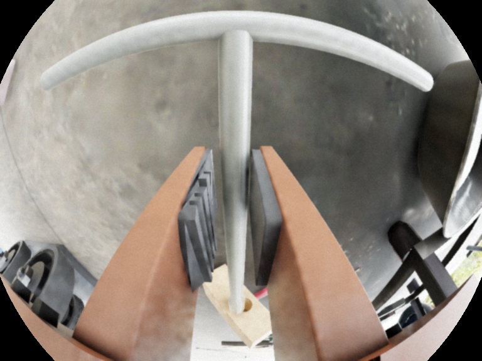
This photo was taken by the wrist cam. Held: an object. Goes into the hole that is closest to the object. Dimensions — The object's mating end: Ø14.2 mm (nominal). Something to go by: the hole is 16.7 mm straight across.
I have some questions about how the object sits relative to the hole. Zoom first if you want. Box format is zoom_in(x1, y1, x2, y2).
zoom_in(190, 250, 290, 350)
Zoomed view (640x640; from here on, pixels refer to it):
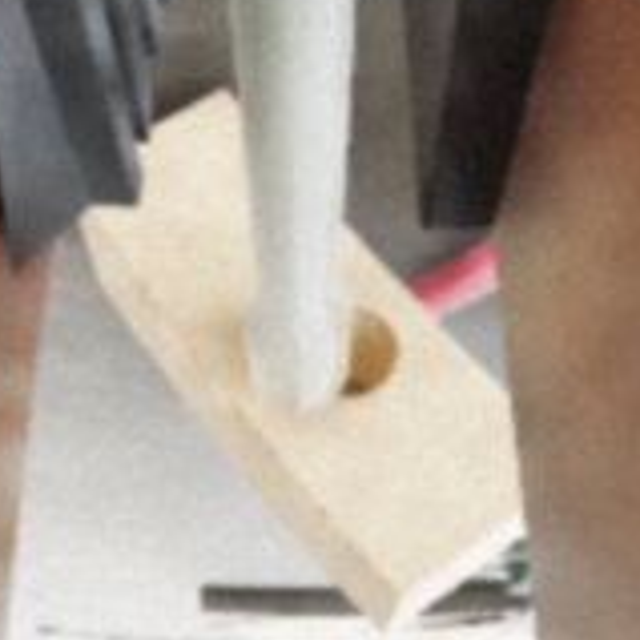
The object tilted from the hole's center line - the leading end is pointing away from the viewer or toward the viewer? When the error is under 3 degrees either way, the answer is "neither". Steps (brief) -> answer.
Leading end at (298, 368)
50 mm back along its center line: (295, 240)
If it were straight, that would be at (293, 227)
The difference has a component of 13.1 px toward the viewer
At about 7.38 px/mm, that's 13.1 / 7.38 = 1.8 mm
Its back end leans asin(1.8 / 50) = 2° that way, so its leading end points away from the viewer
Answer: neither
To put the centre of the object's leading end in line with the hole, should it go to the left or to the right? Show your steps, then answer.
Leading end at (298, 368), hole at (344, 350)
Gap along the axis ≈ 4.7 mm
Pushed straight in, it lands at (299, 378)
Its miss has a component of 44.7 px to the left
Scale that way ≈ 6.56 px/mm
Offset = 44.7 / 6.56 = 6.8 mm
Answer: right
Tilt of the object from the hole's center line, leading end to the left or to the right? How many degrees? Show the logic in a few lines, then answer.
Leading end at (298, 368)
50 mm back along its center line: (295, 240)
If it were straight, that would be at (293, 227)
The difference has a component of 3.0 px to the right
At about 8.77 px/mm, that's 3.0 / 8.77 = 0.3 mm
Its back end leans asin(0.3 / 50) = 0° that way
Answer: 0 degrees
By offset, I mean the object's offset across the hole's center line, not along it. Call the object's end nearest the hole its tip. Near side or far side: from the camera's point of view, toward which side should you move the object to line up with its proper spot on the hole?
Far side
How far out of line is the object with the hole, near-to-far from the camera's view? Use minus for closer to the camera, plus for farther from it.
-5.0 mm
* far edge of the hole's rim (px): (344, 303)
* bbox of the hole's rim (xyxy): [289, 304, 398, 397]
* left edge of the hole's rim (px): (289, 349)
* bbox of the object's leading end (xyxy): [250, 327, 347, 411]
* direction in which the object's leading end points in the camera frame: [-0.01, 0.86, 0.52]
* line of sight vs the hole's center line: 21 degrees
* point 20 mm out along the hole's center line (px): (346, 302)
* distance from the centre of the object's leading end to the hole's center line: 8.5 mm
